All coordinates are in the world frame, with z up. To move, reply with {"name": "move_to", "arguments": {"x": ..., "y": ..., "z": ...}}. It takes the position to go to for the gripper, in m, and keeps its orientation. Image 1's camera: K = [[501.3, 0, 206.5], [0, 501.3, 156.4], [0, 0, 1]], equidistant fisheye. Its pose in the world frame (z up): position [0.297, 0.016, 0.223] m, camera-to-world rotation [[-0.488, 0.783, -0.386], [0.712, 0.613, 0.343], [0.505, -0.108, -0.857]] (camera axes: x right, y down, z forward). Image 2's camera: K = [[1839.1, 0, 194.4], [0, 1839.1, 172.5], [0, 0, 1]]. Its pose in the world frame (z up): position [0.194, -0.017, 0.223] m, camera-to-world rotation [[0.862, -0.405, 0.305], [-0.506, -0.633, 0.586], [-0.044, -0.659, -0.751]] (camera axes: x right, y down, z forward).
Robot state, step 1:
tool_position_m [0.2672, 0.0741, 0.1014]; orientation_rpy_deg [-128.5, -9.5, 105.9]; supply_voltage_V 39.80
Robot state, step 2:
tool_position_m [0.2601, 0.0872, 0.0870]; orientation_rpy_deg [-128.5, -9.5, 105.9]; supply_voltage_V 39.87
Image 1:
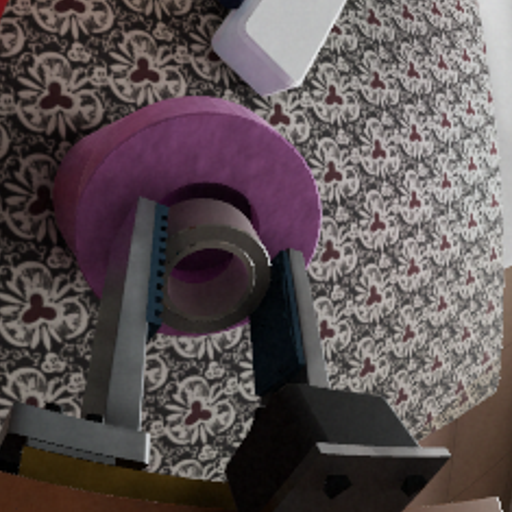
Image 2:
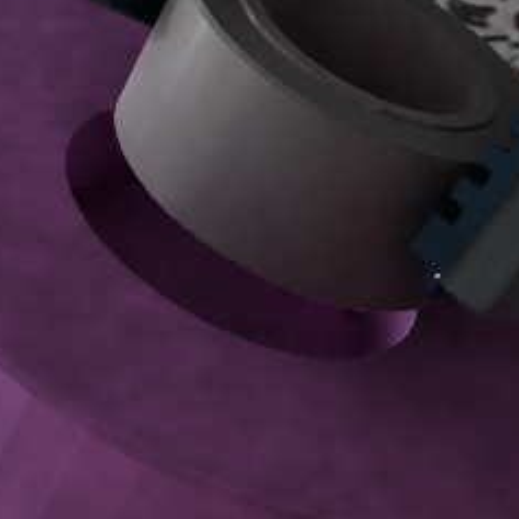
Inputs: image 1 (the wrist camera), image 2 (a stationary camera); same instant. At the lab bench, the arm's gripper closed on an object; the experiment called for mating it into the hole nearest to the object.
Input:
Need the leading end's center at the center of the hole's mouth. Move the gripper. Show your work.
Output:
Now at [0.2601, 0.0872, 0.0870]
Move by [-0.0056, -0.0005, -0.0019]
x: 0.2601 - 0.0056 = 0.2545
y: 0.0872 - 0.0005 = 0.0867
z: 0.0870 - 0.0019 = 0.0851
=> {"name": "move_to", "arguments": {"x": 0.2545, "y": 0.0867, "z": 0.0851}}

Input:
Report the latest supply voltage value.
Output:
39.87 V
